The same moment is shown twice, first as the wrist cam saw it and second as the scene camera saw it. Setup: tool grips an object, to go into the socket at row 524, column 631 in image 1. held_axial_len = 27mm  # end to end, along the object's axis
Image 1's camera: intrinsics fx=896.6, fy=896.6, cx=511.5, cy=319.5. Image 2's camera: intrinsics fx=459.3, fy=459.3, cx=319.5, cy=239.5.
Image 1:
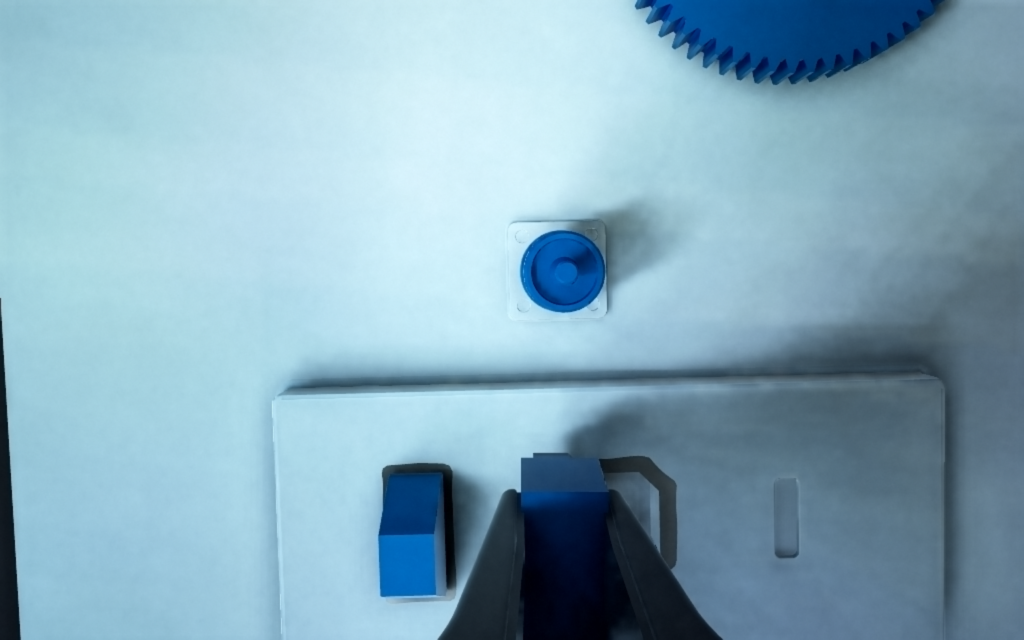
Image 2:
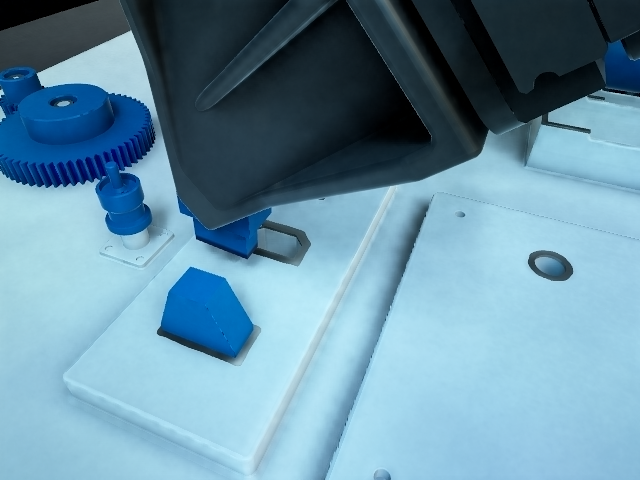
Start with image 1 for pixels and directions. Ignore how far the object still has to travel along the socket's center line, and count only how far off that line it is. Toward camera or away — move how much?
10.3 mm away from the camera.

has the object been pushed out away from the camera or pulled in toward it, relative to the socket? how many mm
pulled in toward the camera, 10.3 mm

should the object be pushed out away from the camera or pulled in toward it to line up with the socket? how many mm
pushed out away from the camera, 10.3 mm

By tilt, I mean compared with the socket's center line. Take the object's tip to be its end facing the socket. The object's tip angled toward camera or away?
toward

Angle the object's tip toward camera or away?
away

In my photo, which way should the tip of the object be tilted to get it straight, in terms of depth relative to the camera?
Away from the camera

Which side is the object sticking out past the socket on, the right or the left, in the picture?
left

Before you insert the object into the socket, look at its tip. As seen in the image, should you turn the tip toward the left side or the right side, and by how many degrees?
The left side, 2 degrees
